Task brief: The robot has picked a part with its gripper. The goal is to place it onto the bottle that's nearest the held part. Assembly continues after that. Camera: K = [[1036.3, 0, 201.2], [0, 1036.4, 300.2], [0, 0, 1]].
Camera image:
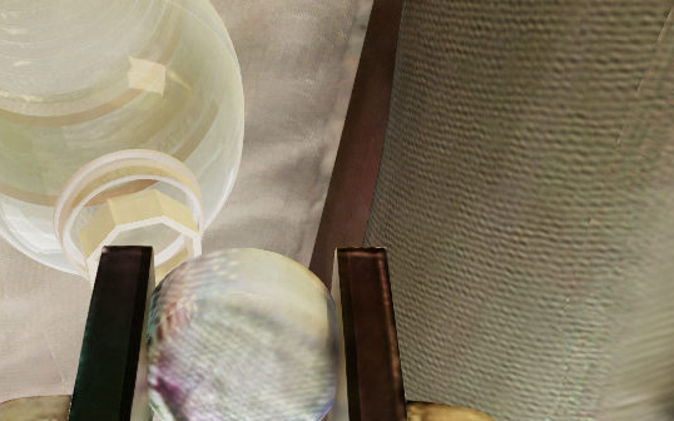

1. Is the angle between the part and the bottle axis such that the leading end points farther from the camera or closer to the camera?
farther
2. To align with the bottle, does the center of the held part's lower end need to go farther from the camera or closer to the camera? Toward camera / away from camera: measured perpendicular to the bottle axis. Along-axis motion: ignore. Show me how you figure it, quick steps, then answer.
Leading end at (241, 330), bottle at (146, 264)
Gap along the axis ≈ 39.1 mm
Pushed straight on, it lands at (171, 166)
Its miss has a component of 82.9 px closer to the camera
Scale that way ≈ 4.54 px/mm
Offset = 82.9 / 4.54 = 18.3 mm
=> farther
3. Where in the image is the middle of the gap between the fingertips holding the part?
(241, 294)
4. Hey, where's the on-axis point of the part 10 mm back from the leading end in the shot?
(240, 376)
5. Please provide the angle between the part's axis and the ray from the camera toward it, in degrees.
36°
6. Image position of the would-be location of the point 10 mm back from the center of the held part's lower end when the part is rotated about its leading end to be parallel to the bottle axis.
(263, 383)
